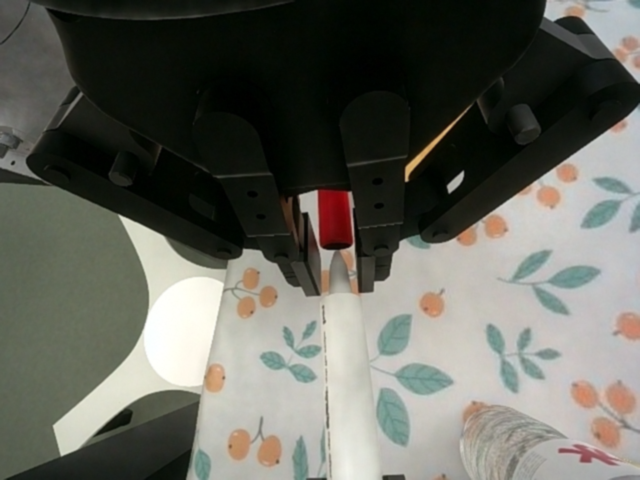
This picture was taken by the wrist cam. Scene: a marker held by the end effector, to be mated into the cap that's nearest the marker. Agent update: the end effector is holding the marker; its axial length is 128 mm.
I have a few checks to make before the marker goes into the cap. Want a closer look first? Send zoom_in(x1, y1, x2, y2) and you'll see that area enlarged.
zoom_in(290, 220, 390, 320)
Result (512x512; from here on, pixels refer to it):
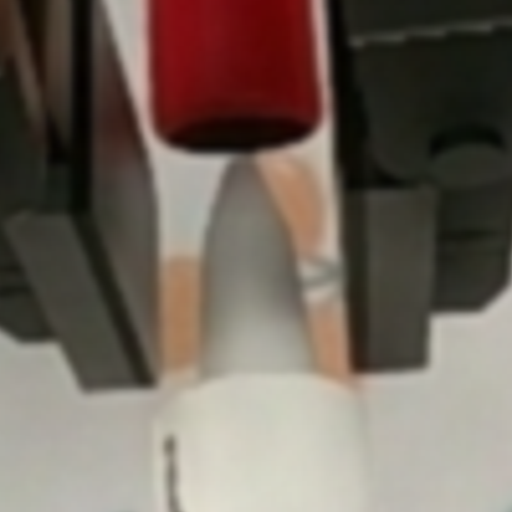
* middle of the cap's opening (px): [238, 135]
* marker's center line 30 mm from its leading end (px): [265, 464]
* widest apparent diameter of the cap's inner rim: 146 px
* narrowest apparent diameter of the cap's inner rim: 38 px
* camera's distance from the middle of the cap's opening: 15.5 cm
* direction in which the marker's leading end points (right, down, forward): [-0.03, -0.79, 0.61]
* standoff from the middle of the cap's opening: 3.0 mm
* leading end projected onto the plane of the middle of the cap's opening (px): [239, 134]
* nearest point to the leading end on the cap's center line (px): [241, 166]
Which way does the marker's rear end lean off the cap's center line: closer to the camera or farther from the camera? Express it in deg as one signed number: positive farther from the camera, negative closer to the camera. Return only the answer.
-21
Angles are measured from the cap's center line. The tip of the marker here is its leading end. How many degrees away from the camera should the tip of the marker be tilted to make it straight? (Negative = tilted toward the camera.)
-21°
